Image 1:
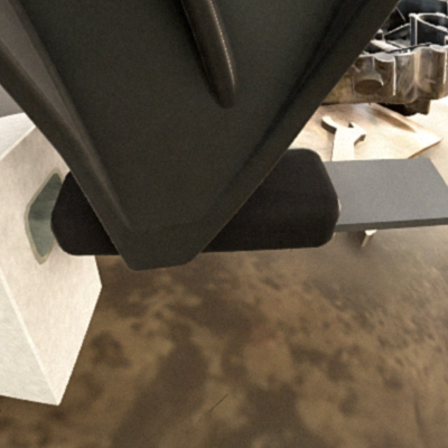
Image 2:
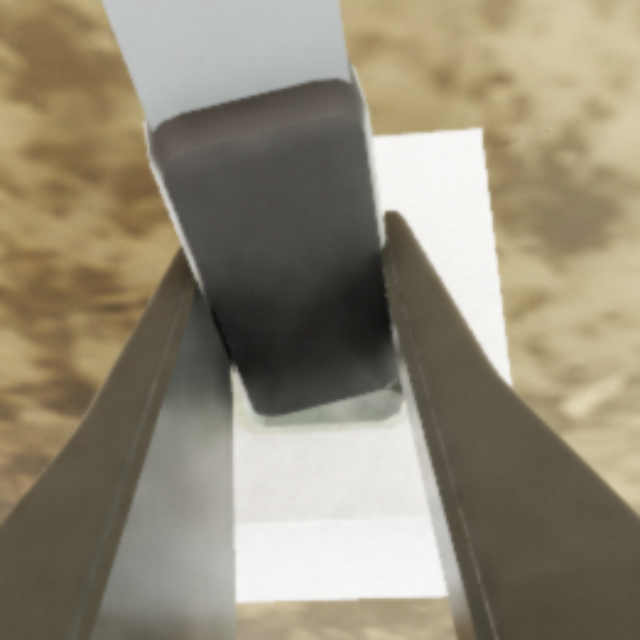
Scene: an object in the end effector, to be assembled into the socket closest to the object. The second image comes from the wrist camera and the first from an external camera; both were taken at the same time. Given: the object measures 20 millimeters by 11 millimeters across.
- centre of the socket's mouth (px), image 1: (50, 212)
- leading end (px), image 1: (61, 210)
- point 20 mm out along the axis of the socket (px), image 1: (140, 206)
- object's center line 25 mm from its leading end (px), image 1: (178, 202)
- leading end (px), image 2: (322, 374)
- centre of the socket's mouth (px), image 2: (323, 380)
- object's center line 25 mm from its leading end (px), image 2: (295, 272)
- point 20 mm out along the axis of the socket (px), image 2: (302, 303)
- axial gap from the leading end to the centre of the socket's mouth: 2.9 mm
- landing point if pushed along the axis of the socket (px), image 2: (325, 384)
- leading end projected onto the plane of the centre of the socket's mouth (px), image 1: (49, 210)
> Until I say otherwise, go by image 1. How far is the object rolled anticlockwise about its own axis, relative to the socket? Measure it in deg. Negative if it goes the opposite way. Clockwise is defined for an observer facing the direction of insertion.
12.2
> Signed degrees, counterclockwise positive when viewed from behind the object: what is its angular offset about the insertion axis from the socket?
+12.2
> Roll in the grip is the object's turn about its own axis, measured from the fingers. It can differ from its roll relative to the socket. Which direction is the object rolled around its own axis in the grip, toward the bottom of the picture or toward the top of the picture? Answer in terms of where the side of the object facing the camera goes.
down
